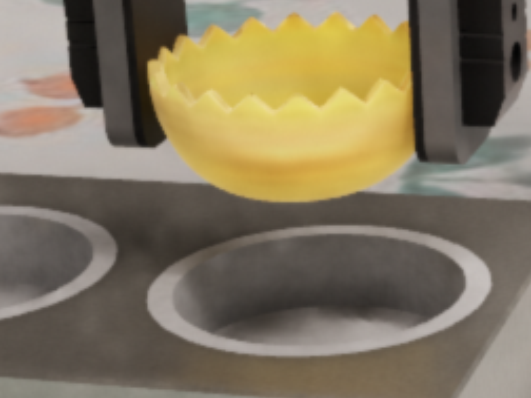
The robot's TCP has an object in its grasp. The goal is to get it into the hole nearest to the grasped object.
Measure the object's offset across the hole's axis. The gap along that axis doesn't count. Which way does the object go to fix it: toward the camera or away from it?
Toward the camera, 10 mm.
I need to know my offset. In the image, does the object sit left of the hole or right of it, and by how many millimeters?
Left of it, 1 mm
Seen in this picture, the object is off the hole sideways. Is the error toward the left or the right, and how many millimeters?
Toward the left, 1 mm
